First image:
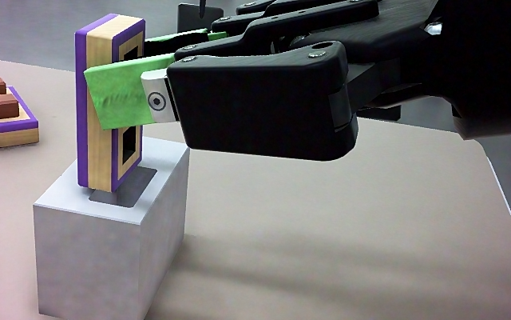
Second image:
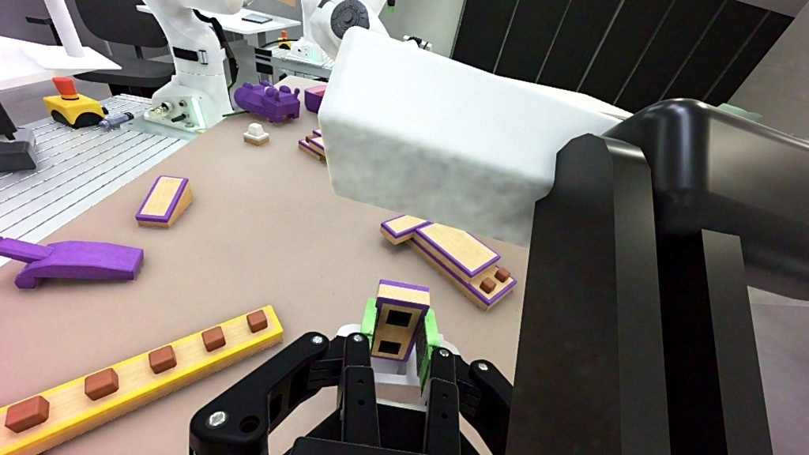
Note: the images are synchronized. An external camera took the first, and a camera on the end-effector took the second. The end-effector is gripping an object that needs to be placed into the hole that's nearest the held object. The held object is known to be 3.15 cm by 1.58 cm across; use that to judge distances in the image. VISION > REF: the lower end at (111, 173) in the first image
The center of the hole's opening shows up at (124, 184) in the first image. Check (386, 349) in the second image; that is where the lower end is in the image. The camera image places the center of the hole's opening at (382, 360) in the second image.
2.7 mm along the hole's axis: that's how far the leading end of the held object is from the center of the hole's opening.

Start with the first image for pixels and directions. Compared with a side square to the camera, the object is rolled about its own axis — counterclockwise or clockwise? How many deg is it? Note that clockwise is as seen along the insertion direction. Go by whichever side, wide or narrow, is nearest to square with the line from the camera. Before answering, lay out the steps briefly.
Across its lower end, its midline runs from (93, 169) to (128, 176)
Square to the camera, that would run from (91, 173) to (130, 173)
So it's rolled about 23° clockwise
Answer: clockwise, 23°

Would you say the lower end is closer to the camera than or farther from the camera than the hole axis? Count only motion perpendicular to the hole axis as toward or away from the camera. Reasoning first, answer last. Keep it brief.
The first image: lower end at (111, 173), hole at (124, 184)
The second image: lower end at (386, 349), hole at (382, 360)
Let g be the gap along the axis, d the offset away from the first image's camera, and s the offset to the right in the first image
s ≈ -5.6 mm
In the first image it looks 4.4 mm out along the axis: 0.87 g + 0.5 d + 0.01 s = 4.4
In the second image it looks 0.6 mm across the axis (right is positive): 0.85 d + 0.53 s = 0.6
Solving: g = 2.7 mm, d = 4.2 mm
Answer: farther

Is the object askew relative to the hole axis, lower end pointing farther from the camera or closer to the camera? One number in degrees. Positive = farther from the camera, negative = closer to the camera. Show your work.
If it were straight, the object would be seen about 61° from end-on
It's seen about 62° from end-on
Its upper end leans 62 - 61 = 1° farther from the camera, so its lower end points closer to the camera
Answer: -1

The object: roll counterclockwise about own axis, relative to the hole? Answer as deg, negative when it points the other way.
-3

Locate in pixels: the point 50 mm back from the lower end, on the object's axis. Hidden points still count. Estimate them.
(111, 58)

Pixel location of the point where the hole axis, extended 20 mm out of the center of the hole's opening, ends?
(125, 140)

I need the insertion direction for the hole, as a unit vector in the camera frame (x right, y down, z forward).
[-0.11, 0.89, 0.45]

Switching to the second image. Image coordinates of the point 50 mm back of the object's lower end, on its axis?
(400, 306)

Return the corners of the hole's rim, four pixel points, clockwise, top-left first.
(360, 345), (406, 350), (406, 375), (357, 370)

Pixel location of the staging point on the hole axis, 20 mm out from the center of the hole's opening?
(387, 344)

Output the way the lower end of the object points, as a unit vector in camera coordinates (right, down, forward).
[-0.21, 0.79, 0.58]

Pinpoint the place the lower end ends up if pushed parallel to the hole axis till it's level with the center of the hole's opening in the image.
(386, 351)

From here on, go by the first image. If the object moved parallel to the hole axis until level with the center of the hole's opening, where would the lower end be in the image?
(111, 179)
